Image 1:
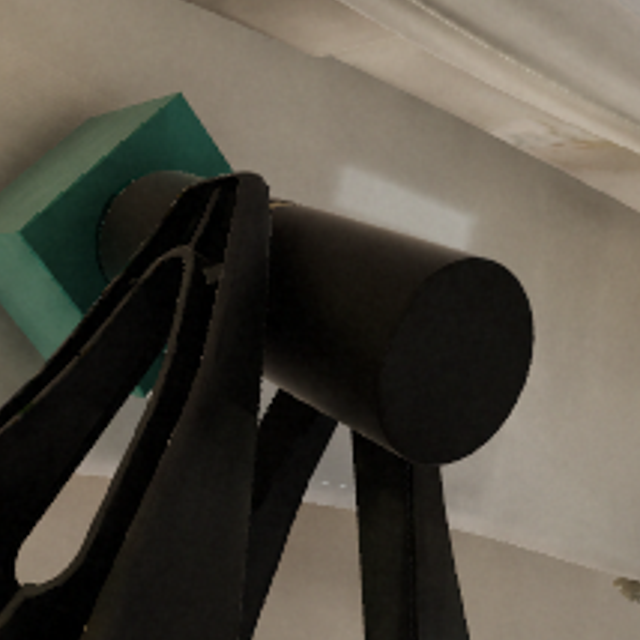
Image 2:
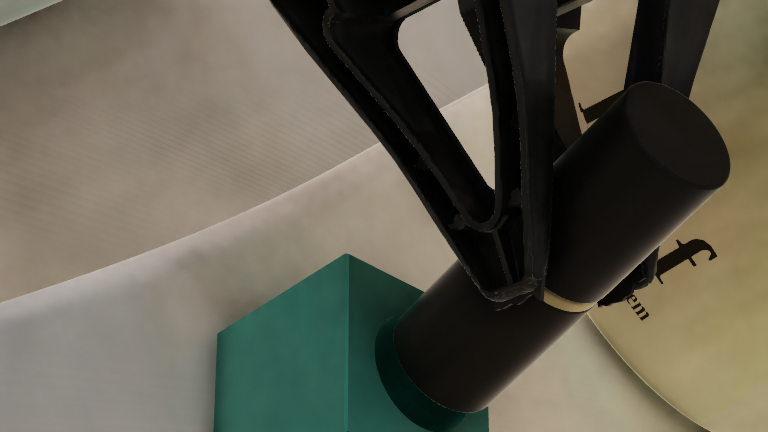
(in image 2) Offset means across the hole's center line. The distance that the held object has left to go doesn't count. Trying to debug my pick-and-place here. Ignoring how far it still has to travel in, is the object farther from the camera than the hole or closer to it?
Farther
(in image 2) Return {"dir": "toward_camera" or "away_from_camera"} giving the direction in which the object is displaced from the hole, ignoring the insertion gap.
{"dir": "away_from_camera"}
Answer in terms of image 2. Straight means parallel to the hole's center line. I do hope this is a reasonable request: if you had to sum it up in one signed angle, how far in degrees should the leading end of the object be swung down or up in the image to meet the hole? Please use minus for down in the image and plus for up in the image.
+11°
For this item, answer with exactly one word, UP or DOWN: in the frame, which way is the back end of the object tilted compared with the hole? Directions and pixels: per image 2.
UP
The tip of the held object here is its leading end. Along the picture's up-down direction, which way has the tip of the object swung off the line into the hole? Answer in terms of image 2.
Downward
